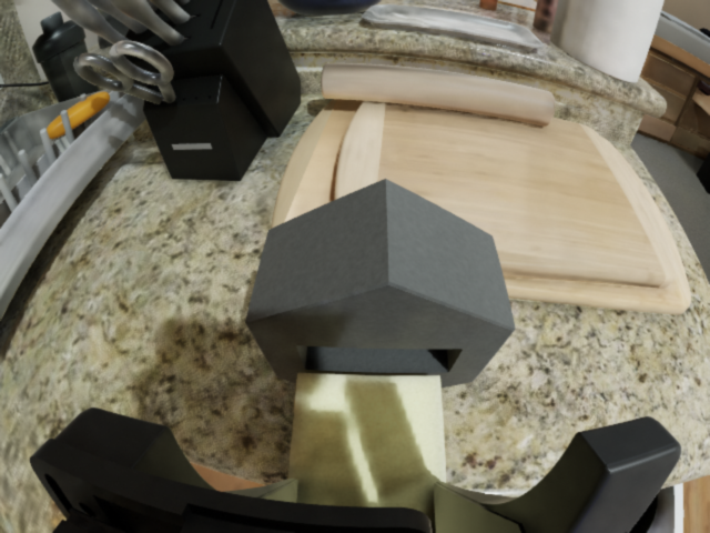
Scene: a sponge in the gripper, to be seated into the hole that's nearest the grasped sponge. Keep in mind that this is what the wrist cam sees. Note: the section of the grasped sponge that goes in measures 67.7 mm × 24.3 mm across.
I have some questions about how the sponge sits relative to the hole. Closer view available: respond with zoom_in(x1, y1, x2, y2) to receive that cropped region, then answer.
zoom_in(180, 183, 530, 533)
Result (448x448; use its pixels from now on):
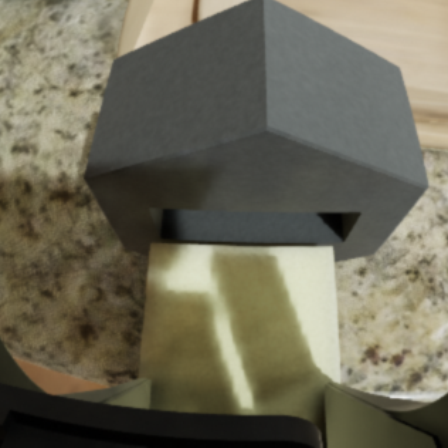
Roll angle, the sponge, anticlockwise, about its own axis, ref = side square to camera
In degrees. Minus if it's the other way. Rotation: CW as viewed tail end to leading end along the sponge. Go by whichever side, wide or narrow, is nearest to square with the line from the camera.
-1.2
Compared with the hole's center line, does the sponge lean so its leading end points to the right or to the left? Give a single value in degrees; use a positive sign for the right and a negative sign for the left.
-0.2
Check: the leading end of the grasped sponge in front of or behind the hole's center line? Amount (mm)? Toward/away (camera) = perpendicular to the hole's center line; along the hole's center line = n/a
Behind, 15.7 mm
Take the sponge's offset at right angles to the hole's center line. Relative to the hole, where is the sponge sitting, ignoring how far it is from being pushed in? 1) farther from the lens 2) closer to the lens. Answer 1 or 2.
1
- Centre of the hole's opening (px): [254, 228]
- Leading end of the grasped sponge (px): [241, 255]
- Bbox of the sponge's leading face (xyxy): [150, 240, 333, 264]
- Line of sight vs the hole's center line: 67.7°
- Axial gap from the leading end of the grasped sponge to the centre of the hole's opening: 4.9 mm
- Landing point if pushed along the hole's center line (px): [241, 243]
